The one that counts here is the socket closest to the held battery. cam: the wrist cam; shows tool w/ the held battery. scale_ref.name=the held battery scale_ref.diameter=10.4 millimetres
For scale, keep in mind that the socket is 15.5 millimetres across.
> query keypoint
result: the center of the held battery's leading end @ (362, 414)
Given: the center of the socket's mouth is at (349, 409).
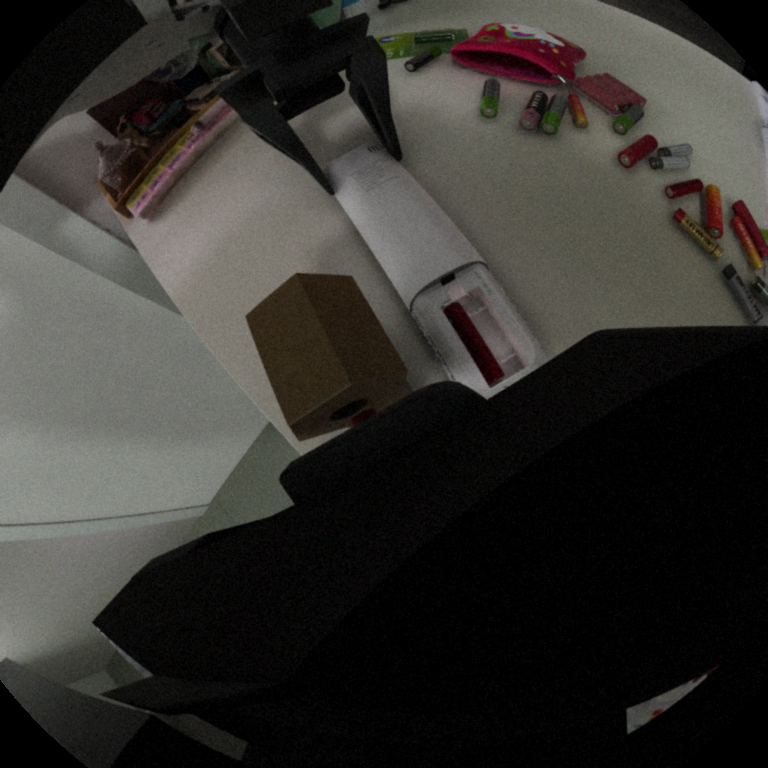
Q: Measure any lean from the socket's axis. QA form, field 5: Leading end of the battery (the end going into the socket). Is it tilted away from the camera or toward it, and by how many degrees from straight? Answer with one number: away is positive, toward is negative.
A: 4°

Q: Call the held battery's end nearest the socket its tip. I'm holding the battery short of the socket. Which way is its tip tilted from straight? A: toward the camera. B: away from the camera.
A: B

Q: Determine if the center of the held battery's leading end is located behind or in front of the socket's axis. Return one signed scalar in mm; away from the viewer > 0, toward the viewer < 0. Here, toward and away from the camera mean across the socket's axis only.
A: 1.7

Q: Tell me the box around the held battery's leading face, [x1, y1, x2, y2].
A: [349, 406, 375, 422]

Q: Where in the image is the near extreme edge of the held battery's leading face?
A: (360, 410)

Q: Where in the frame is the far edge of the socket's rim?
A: (352, 414)

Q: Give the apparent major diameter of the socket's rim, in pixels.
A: 44 px

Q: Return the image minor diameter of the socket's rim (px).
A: 11 px

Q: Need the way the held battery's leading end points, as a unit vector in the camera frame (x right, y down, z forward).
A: [-0.46, -0.82, 0.34]

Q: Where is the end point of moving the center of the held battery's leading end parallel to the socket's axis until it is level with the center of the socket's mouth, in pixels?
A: (358, 406)

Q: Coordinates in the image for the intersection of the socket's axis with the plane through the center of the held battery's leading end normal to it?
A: (353, 418)
